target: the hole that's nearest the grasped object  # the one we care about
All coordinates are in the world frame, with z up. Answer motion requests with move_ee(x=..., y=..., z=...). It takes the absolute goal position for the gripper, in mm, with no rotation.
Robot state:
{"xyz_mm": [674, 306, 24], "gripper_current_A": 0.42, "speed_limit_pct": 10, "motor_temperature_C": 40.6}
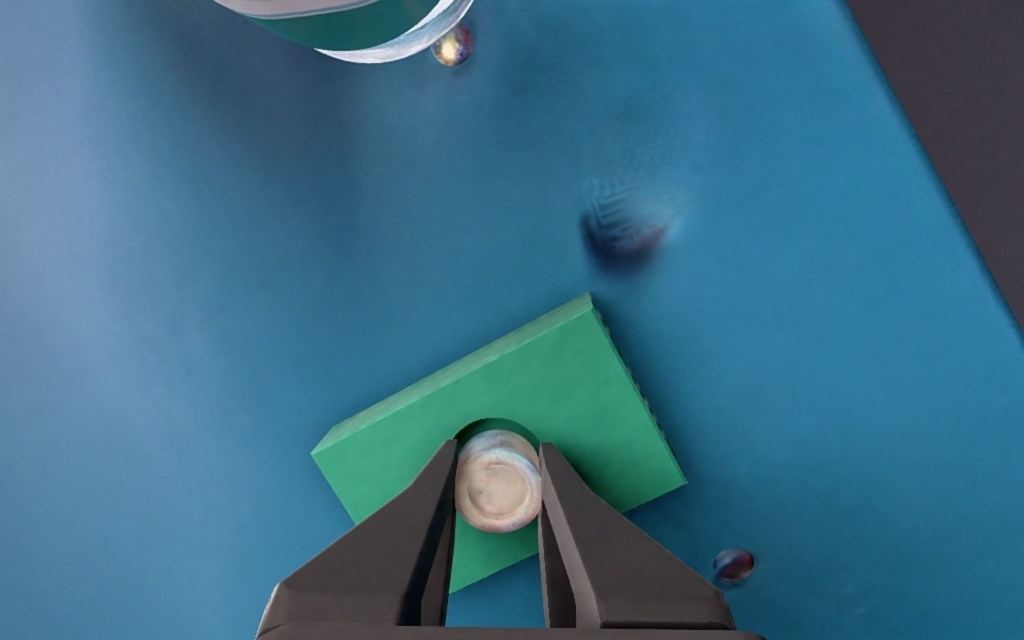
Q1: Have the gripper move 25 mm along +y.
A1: move_ee(x=674, y=331, z=24)
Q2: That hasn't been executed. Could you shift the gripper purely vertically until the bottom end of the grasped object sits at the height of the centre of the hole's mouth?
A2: move_ee(x=674, y=306, z=21)
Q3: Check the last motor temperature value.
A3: 40.6 C
